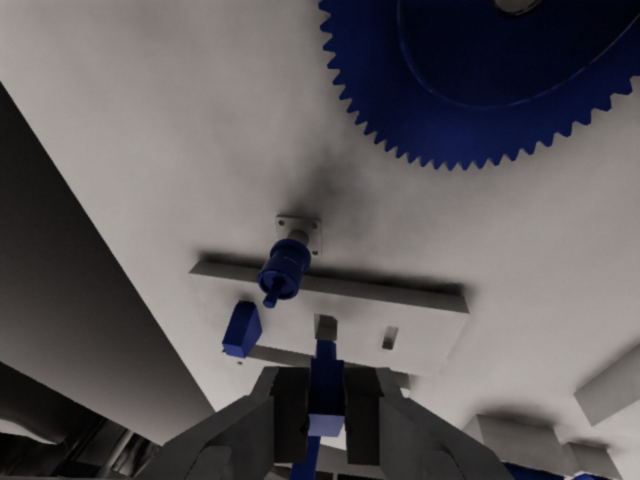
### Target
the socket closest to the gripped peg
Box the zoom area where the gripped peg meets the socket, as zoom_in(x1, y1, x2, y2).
zoom_in(210, 270, 420, 480)
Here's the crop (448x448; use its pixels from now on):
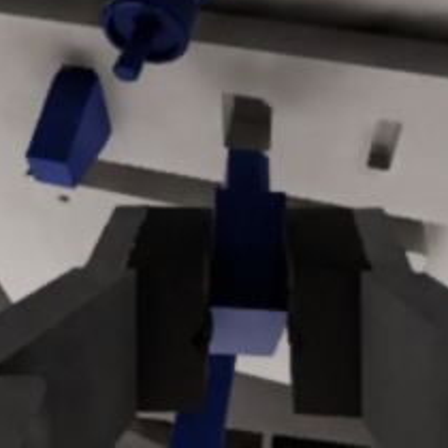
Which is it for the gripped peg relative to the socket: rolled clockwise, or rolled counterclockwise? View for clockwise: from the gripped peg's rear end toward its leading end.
Clockwise
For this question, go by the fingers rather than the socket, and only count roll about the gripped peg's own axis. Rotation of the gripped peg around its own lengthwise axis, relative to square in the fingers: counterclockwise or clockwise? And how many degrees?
Clockwise, 7°
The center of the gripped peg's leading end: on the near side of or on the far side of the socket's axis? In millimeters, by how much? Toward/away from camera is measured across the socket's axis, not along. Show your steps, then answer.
Leading end at (245, 173), socket at (246, 125)
Gap along the axis ≈ 13.0 mm
Pushed straight in, it lands at (256, 115)
Its miss has a component of 12.4 px to the near side
Scale that way ≈ 2.79 px/mm
Offset = 12.4 / 2.79 = 4.4 mm
Answer: Near side, 4.4 mm
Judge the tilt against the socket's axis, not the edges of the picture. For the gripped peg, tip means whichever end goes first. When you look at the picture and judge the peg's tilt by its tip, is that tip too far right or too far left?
The tip is too far left.
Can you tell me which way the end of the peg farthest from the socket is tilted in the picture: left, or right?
Right
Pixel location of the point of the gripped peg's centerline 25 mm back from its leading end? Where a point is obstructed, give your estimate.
(243, 331)
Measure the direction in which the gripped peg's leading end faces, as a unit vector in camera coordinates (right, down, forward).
[0.02, -0.60, 0.80]
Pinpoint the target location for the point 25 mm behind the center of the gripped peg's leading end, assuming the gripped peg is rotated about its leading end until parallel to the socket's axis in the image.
(214, 326)
